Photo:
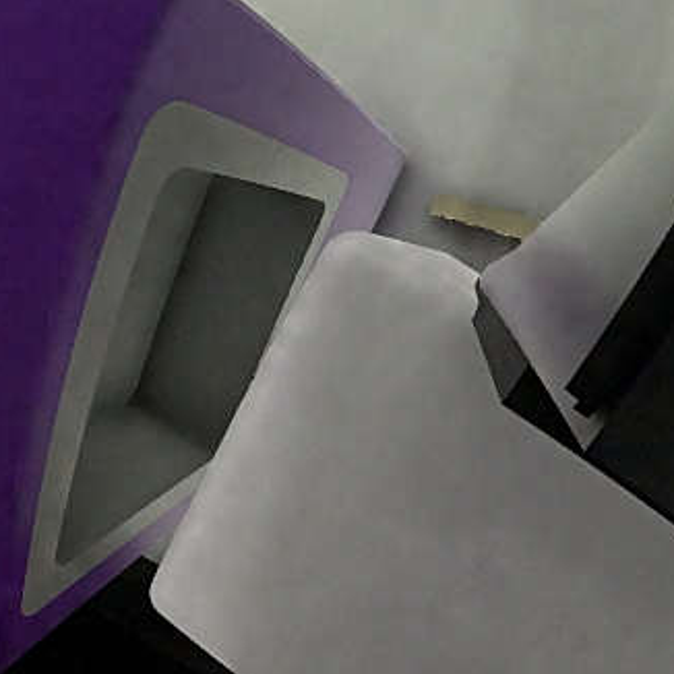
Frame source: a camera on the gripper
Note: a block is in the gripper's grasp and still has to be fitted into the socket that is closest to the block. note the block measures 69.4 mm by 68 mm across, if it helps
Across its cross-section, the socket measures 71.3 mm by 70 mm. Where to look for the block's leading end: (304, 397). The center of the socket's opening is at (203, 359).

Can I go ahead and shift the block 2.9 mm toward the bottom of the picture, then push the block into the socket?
No. Tilt the block's back end 6° toward the top of the picture, pivoting on its leading end. Then make that move, and push it straight in.
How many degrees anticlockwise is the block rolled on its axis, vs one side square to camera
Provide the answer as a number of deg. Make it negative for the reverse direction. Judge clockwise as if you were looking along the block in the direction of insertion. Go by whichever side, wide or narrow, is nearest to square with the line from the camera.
22
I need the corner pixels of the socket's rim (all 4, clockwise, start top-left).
(169, 163), (329, 202), (222, 452), (51, 575)
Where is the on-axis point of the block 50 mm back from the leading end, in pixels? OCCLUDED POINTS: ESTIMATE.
(524, 555)
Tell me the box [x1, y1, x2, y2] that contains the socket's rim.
[51, 163, 329, 575]
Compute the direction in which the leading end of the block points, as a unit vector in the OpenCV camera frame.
[-0.80, -0.58, 0.16]
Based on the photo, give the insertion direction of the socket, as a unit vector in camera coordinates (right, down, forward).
[-0.86, -0.49, 0.13]
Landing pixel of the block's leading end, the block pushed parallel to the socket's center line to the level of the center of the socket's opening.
(210, 346)
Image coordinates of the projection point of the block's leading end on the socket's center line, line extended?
(297, 411)
